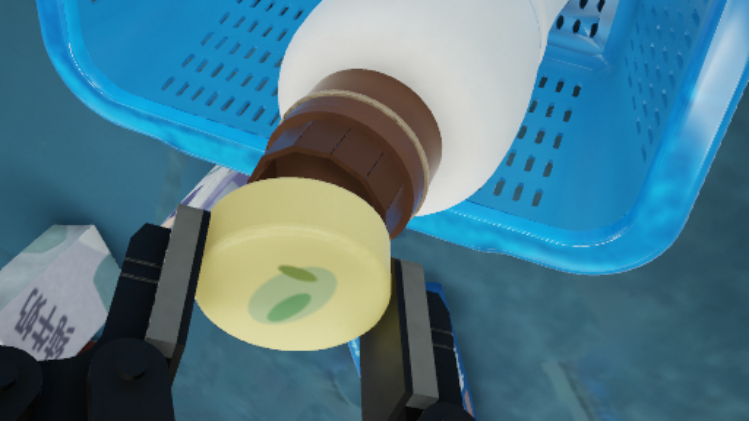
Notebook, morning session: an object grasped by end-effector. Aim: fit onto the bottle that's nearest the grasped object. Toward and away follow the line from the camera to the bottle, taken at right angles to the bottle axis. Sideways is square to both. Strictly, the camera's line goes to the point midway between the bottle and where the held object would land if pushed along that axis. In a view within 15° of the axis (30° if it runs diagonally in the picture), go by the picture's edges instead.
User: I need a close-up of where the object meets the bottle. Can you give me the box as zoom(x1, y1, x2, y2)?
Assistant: zoom(170, 70, 480, 380)
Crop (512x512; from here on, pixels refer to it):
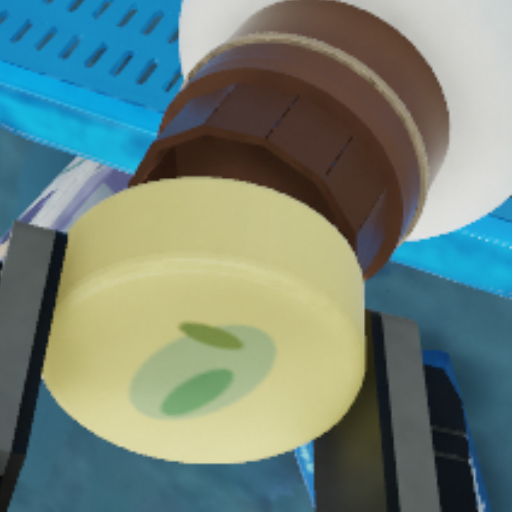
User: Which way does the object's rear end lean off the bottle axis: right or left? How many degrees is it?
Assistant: right, 22°
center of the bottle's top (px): [241, 235]
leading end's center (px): [209, 284]
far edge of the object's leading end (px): [150, 369]
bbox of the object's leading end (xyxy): [54, 171, 363, 379]
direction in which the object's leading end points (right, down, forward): [0.00, -0.71, 0.70]
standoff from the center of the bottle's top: 10.9 mm
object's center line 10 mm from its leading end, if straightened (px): [175, 331]
